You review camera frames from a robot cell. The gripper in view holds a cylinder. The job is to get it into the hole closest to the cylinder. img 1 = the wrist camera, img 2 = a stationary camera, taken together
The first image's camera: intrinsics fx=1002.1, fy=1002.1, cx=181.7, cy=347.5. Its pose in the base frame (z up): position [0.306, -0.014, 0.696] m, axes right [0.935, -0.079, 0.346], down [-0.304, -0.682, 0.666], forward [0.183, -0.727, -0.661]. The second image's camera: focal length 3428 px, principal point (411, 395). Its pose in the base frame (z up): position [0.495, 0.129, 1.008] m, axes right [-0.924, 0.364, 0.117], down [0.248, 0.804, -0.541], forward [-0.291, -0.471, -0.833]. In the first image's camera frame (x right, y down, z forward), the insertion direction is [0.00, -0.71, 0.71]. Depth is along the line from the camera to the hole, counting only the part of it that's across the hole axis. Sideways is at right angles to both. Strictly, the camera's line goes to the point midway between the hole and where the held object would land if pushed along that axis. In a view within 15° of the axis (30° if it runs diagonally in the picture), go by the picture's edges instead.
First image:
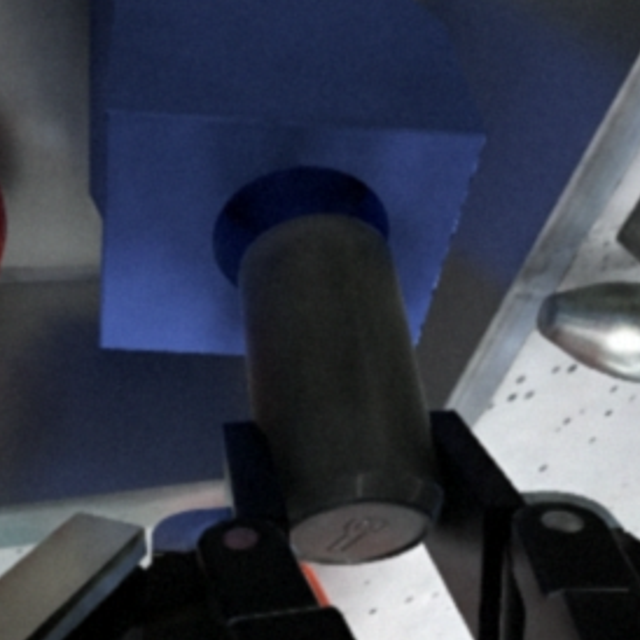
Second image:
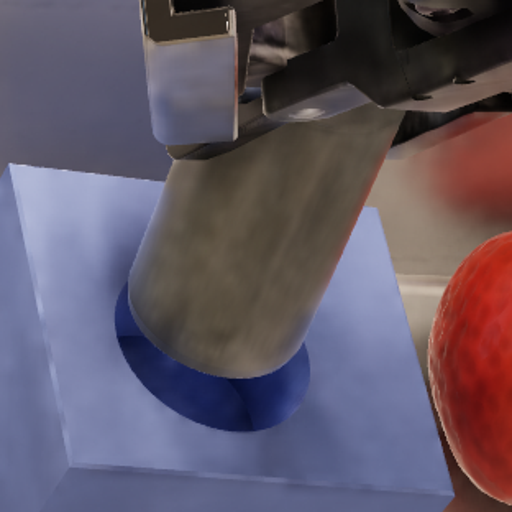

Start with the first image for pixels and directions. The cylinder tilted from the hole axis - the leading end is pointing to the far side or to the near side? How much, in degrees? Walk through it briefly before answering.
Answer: If it were straight, the cylinder would be seen about 41° from end-on
It's seen about 51° from end-on
Its tail end leans 51 - 41 = 10° to the far side, so its leading end points to the near side
=> 10 deg to the near side

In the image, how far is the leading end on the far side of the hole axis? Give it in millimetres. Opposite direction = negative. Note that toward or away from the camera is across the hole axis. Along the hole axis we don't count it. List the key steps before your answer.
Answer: The first image: leading end at (313, 262), hole at (300, 239)
The second image: leading end at (212, 317), hole at (213, 343)
Let g be the gap along the axis, d the offset away from the first image's camera, and s the offset to the right in the first image
s ≈ 1.9 mm
In the first image it looks 4.6 mm out along the axis: 0.63 g + 0.77 d - 0.01 s = 4.6
In the second image it looks -2.4 mm across the axis (right is positive): -0.8 d - 0.6 s = -2.4
Solving: g = 5.4 mm, d = 1.6 mm
=> 1.6
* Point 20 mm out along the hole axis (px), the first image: (310, 312)
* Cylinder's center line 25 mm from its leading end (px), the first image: (332, 376)
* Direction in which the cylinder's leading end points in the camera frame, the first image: [-0.05, -0.82, 0.57]
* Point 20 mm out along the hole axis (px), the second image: (266, 266)
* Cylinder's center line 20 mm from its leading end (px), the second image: (252, 221)
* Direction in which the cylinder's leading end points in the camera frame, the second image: [-0.34, 0.70, 0.62]
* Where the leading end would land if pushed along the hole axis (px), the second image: (199, 336)
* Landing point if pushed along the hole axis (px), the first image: (311, 244)
